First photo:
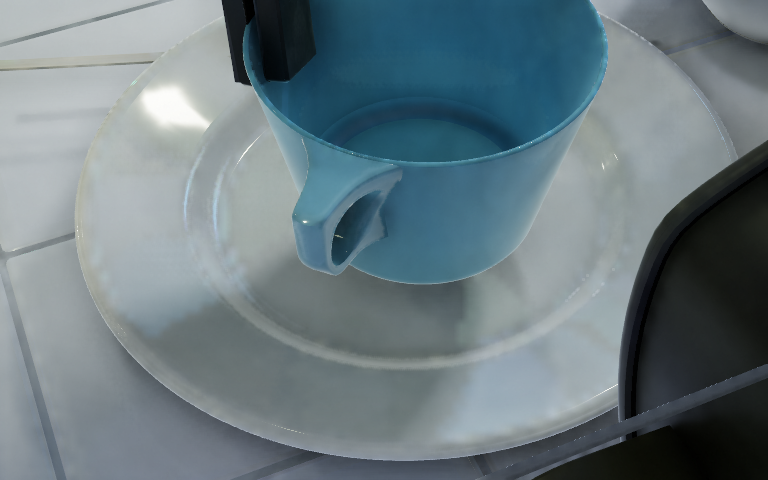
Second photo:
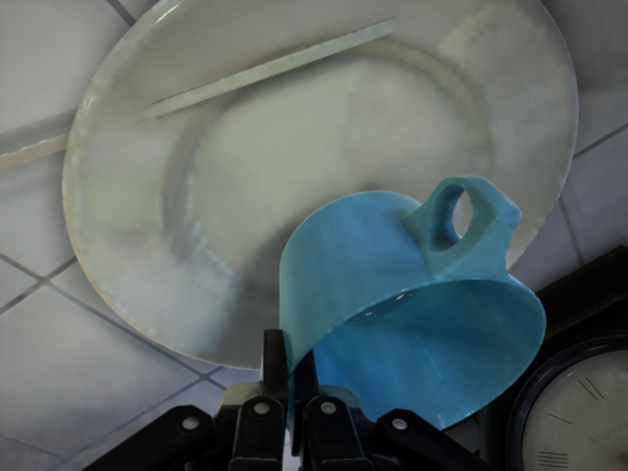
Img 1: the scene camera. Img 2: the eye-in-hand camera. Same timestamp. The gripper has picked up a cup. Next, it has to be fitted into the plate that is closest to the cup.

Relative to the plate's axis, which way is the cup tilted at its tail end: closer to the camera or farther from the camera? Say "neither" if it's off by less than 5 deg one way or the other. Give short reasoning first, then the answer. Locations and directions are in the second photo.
If it were straight, the cup would be seen about 46° from end-on
It's seen about 47° from end-on
Its tail end leans 47 - 46 = 1° farther from the camera, so its leading end points closer to the camera
Final answer: neither
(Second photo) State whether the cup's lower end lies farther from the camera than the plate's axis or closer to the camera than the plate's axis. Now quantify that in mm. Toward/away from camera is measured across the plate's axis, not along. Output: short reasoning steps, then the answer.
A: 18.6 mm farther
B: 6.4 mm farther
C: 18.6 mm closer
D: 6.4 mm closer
The second photo: leading end at (357, 253), plate at (341, 218)
The first photo: leading end at (420, 200), plate at (407, 168)
Let g be the gap along the axis, d the offset away from the second photo's camera, and s the offset to the right in the second photo
s ≈ 0.6 mm
In the second photo it looks 16.8 mm out along the axis: 0.67 g + 0.74 d = 16.8
In the first photo it looks -9.6 mm out along the axis: 0.71 g - 0.69 d + 0.13 s = -9.6
Solving: g = 4.5 mm, d = 18.6 mm
Final answer: A
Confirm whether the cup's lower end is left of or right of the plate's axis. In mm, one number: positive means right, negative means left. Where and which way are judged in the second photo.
0.6
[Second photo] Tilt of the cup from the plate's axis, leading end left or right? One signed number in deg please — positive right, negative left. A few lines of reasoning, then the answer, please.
Leading end at (357, 253)
50 mm back along its center line: (400, 344)
If it were straight, that would be at (397, 344)
The difference has a component of 3.0 px right
At about 2.74 px/mm, that's 3.0 / 2.74 = 1.1 mm
Its tail end leans asin(1.1 / 50) = 1° that way, so its leading end points left
Final answer: -1
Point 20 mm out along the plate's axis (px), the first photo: (406, 122)
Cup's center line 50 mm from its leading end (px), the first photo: (423, 76)
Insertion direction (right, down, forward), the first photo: [0.03, 0.67, 0.75]
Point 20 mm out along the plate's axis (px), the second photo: (354, 250)
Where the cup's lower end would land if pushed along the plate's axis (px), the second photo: (354, 246)
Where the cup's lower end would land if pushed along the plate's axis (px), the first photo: (420, 210)
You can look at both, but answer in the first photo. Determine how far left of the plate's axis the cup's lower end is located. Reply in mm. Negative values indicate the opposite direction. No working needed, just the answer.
-4.1
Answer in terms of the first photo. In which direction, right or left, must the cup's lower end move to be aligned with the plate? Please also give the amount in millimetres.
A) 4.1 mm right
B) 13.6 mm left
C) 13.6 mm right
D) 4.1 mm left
D
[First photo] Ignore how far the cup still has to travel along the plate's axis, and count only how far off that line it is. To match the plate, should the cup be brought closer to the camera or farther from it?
Farther
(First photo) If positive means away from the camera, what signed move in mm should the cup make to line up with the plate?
+18.1 mm
